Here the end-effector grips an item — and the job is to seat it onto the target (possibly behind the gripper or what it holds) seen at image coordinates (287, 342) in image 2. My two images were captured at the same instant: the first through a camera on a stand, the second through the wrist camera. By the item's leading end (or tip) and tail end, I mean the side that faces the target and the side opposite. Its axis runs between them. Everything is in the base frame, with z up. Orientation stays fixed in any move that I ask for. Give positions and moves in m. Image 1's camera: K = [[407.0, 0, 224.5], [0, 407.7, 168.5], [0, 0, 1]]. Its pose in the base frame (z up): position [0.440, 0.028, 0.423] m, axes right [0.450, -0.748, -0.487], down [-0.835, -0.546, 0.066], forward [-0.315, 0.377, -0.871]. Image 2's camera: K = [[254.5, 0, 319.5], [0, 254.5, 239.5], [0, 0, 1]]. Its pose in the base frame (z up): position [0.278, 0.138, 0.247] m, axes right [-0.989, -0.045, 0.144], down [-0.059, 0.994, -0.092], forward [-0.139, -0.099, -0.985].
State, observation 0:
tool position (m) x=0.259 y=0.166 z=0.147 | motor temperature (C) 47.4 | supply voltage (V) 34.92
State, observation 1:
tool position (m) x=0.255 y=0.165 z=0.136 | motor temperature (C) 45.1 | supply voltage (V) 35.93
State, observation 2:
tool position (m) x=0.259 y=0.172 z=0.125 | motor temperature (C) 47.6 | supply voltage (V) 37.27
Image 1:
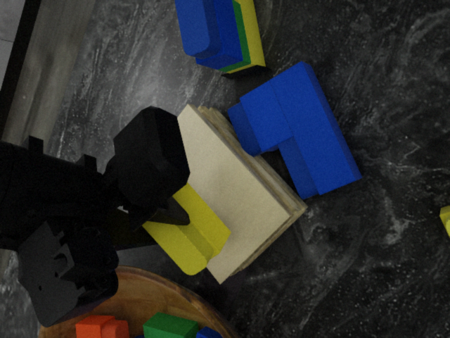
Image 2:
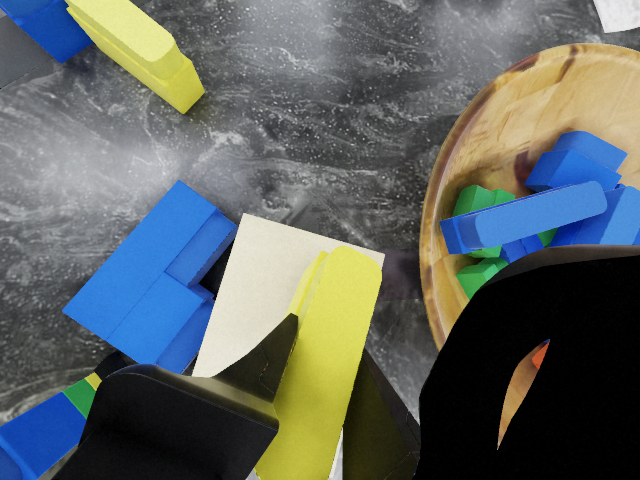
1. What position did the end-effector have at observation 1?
x=0.255 y=0.165 z=0.136
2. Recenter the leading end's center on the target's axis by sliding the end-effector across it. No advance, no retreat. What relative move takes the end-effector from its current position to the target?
x=0.006 y=0.004 z=0.000
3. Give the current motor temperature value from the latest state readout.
47.6 C
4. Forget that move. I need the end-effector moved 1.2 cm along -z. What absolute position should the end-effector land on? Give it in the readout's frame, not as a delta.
x=0.259 y=0.172 z=0.113
